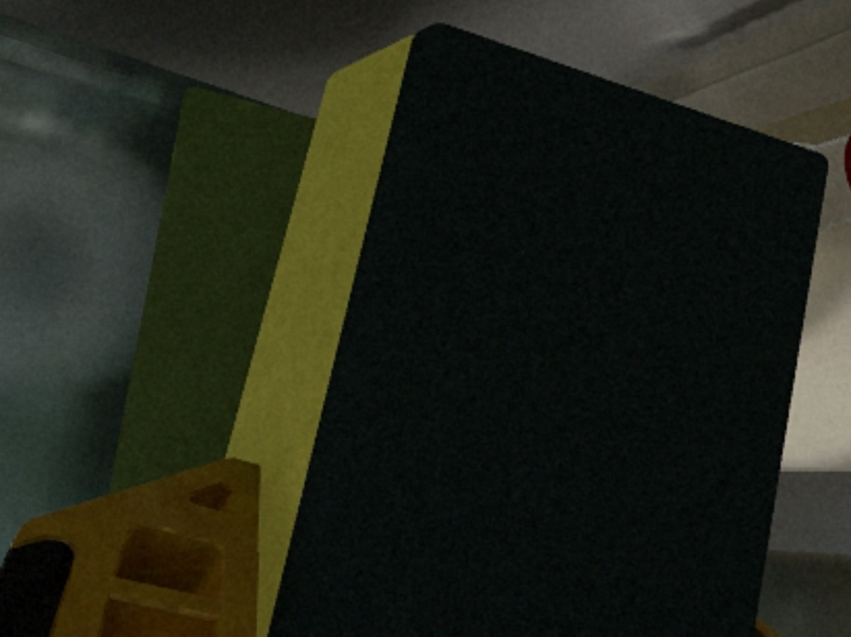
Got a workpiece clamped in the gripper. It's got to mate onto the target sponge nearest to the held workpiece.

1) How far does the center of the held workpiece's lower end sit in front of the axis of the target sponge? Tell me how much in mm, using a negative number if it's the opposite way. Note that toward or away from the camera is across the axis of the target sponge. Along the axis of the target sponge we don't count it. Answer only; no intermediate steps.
-5
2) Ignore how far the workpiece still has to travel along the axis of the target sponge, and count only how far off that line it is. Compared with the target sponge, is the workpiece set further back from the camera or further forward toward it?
Further back
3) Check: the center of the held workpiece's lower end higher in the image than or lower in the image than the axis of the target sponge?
Lower
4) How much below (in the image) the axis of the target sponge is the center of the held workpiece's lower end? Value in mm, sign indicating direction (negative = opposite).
+10
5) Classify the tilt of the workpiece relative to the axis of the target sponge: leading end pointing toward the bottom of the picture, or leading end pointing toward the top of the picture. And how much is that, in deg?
Down, 1.5°
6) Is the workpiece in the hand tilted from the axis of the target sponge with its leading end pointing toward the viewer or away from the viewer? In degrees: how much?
Away, 10.0°
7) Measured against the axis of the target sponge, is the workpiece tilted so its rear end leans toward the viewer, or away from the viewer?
Toward
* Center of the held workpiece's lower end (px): [485, 397]
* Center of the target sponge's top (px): [334, 363]
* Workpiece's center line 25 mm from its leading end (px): [560, 388]
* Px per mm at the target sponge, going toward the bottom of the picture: 5.0
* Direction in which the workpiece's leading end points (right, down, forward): [-0.45, 0.20, 0.87]
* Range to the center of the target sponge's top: 19.6 cm
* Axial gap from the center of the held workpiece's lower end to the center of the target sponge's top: 43 mm
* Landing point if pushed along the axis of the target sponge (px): [362, 408]
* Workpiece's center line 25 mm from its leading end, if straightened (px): [584, 388]
